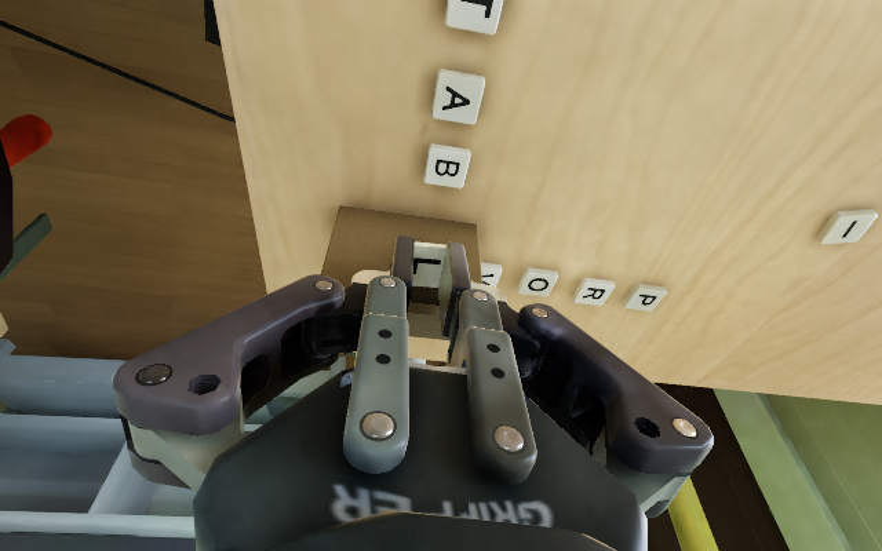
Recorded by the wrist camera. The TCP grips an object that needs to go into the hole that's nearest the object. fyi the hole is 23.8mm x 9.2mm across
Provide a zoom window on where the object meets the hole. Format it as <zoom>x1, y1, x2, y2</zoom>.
<zoom>380, 200, 530, 350</zoom>
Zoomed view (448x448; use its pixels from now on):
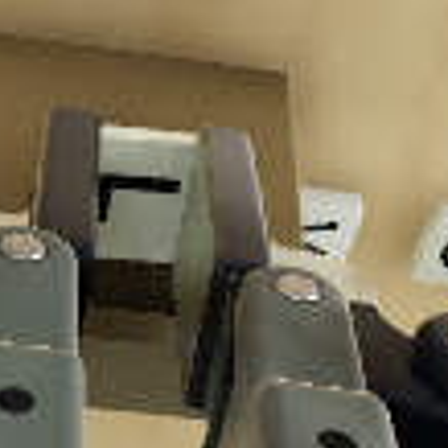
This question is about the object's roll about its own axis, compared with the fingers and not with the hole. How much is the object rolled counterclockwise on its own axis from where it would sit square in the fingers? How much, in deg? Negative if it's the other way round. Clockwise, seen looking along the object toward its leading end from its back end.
8
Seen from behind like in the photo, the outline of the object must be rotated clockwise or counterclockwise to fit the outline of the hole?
clockwise
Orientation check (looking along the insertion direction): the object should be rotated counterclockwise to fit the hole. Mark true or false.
False
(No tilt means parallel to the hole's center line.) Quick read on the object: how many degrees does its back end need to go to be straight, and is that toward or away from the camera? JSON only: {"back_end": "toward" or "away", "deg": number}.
{"back_end": "toward", "deg": 20}
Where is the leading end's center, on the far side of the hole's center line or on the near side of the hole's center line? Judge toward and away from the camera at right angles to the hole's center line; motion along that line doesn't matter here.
far side
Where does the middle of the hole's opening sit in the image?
(150, 287)
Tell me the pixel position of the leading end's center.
(123, 254)
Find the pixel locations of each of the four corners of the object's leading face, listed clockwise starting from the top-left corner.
(57, 243), (184, 252), (189, 265), (60, 256)
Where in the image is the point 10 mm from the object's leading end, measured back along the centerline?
(135, 191)
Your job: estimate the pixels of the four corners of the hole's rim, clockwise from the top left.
(68, 254), (231, 273), (233, 322), (63, 303)
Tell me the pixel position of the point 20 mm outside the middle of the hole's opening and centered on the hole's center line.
(173, 187)
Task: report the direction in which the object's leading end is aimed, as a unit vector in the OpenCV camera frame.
[-0.18, 0.89, 0.42]
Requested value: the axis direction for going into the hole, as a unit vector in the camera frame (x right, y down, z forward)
[-0.17, 0.69, 0.71]
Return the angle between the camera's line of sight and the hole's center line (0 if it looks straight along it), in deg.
42
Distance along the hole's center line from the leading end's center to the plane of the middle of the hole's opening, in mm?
2 mm
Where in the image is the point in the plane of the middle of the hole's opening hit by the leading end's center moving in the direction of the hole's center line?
(121, 263)
